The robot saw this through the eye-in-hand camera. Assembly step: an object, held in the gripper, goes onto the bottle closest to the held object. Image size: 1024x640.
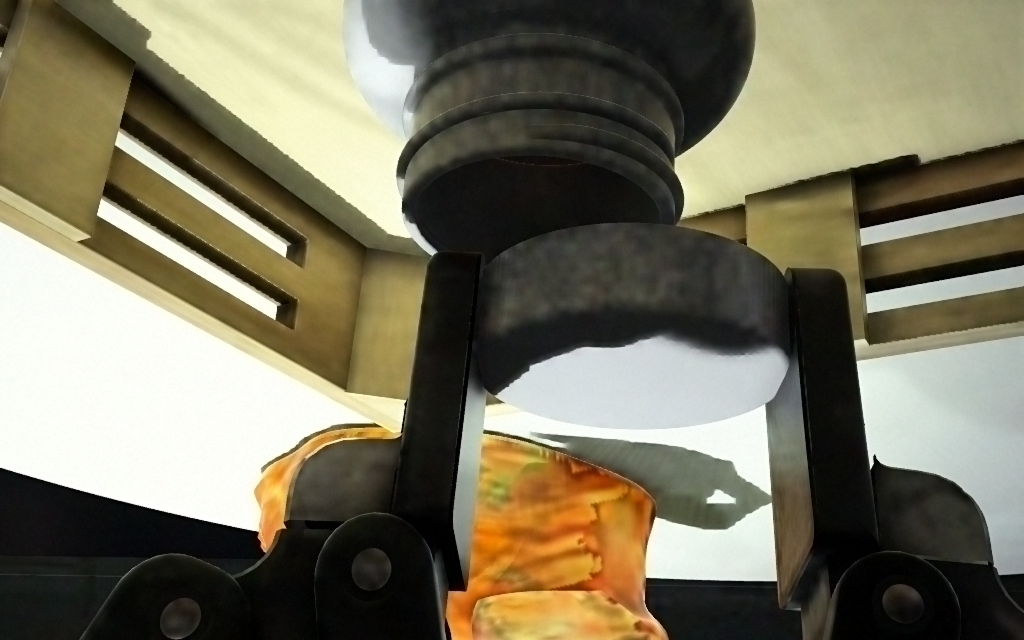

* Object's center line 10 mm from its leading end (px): x=629, y=370
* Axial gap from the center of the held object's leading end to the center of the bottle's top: 7 mm
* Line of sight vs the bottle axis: 60 deg
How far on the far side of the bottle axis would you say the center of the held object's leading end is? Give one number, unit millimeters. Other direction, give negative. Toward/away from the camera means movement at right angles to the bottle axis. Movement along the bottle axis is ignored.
7
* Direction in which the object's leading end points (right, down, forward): [0.06, -0.90, 0.42]
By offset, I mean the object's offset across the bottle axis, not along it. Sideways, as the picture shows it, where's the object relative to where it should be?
Too far right
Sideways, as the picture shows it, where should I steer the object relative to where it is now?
Further left
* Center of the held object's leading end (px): x=630, y=300
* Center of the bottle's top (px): x=537, y=225
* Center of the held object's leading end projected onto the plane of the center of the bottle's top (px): x=630, y=256
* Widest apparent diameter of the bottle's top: 273 px
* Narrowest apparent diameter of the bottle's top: 139 px
